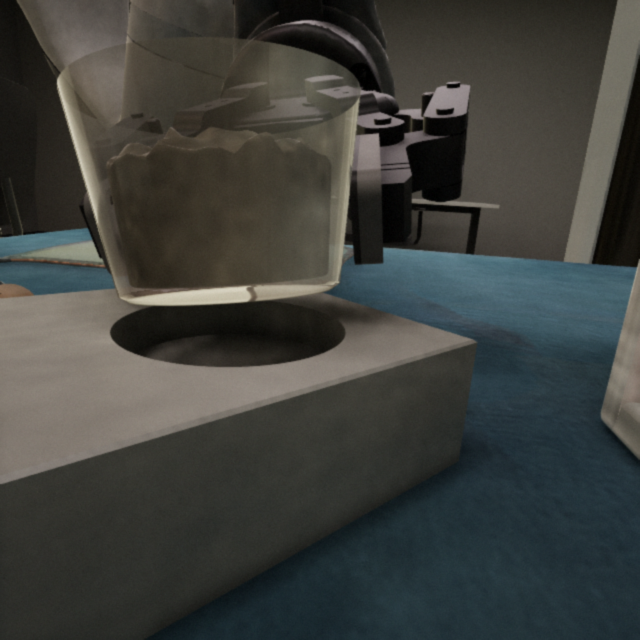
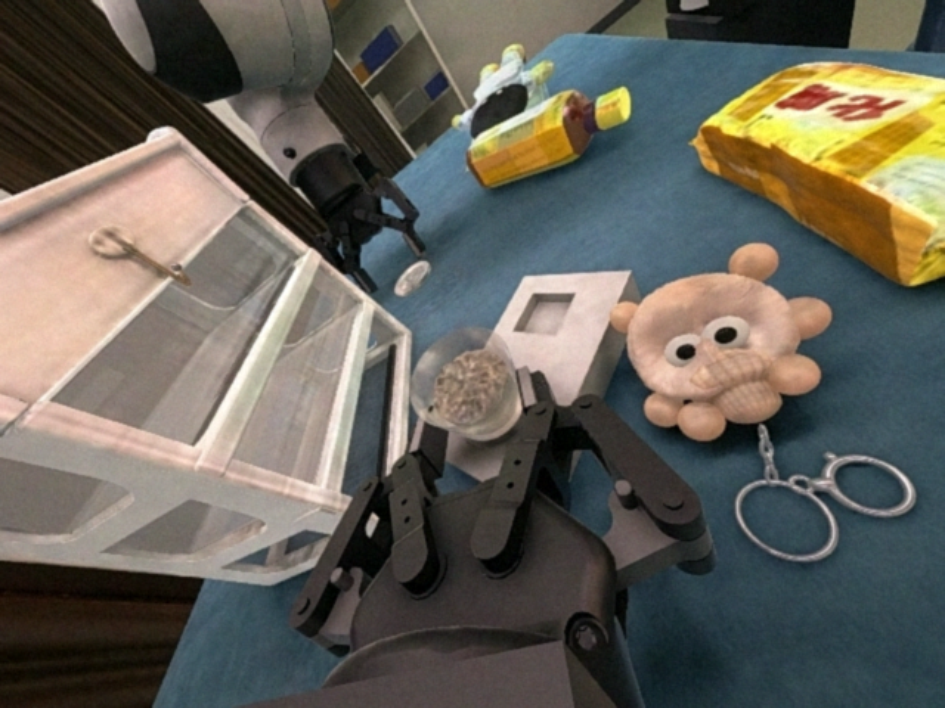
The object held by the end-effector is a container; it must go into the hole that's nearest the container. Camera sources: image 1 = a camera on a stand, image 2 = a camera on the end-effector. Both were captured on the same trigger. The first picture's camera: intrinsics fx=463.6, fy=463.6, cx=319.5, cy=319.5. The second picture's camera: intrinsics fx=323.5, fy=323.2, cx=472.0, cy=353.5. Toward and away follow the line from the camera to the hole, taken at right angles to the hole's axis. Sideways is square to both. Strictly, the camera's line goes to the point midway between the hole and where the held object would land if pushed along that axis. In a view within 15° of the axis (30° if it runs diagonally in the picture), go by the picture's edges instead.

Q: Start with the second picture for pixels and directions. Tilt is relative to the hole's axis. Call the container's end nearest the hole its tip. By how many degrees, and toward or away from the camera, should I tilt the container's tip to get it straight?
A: 9 degrees, toward the camera.
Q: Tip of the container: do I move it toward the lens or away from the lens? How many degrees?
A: Toward the lens, 9°
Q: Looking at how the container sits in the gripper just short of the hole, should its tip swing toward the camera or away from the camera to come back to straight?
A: Its tip should swing 9° toward the camera.
